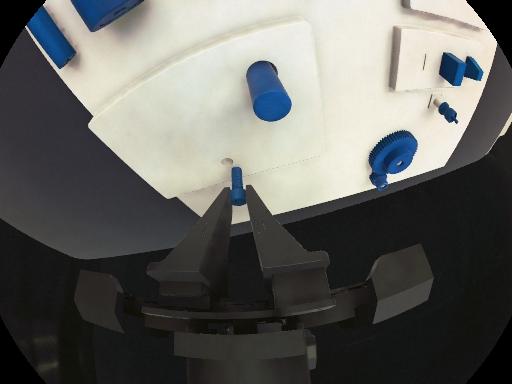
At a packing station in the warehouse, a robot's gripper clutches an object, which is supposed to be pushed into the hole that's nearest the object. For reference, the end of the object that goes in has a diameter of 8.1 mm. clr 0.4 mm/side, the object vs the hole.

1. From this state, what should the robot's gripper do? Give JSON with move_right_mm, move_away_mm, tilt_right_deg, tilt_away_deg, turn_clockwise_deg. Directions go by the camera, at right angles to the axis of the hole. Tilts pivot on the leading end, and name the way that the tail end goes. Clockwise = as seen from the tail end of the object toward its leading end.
{"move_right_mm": -6.9, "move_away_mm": -2.0, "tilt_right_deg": 0, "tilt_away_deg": -3, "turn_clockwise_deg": 0}
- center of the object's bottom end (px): [236, 169]
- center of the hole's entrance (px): [227, 162]
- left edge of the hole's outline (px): [221, 162]
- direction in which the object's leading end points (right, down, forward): [-0.11, -0.86, 0.50]
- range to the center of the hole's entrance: 15.2 cm
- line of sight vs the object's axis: 53°
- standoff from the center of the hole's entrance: 6.2 mm
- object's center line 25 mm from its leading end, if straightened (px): [238, 197]
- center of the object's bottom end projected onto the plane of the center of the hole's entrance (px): [236, 163]
